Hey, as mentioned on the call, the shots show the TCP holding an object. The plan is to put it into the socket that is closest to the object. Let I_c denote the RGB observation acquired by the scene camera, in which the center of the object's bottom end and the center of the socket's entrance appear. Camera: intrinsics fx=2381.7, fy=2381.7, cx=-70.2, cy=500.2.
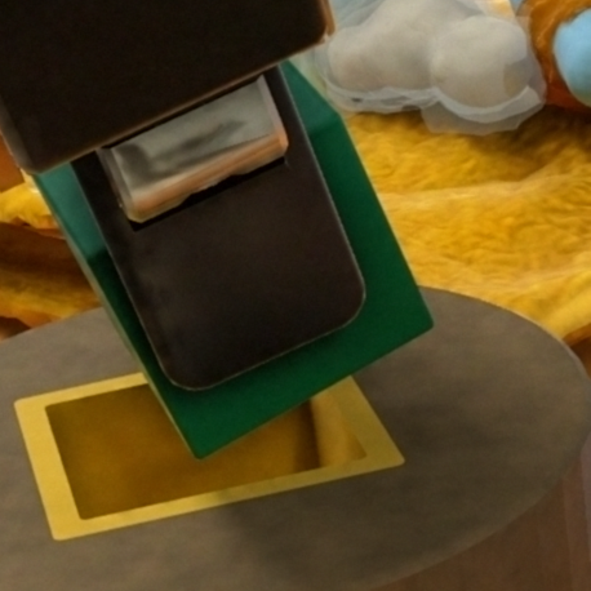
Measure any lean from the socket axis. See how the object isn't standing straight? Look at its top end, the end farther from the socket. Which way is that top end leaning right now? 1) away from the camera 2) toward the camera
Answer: 2
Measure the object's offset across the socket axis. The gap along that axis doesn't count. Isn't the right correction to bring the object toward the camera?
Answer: Yes
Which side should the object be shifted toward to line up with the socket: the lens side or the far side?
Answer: the lens side
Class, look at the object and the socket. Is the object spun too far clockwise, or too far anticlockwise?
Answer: anticlockwise
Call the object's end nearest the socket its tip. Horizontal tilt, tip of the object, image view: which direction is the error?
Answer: Right
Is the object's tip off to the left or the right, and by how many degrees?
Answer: The right, 14.9°
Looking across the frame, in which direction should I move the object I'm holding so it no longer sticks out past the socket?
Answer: To the left.
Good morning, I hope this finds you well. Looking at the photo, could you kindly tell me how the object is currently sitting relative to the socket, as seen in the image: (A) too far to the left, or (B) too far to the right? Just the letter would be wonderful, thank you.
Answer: B
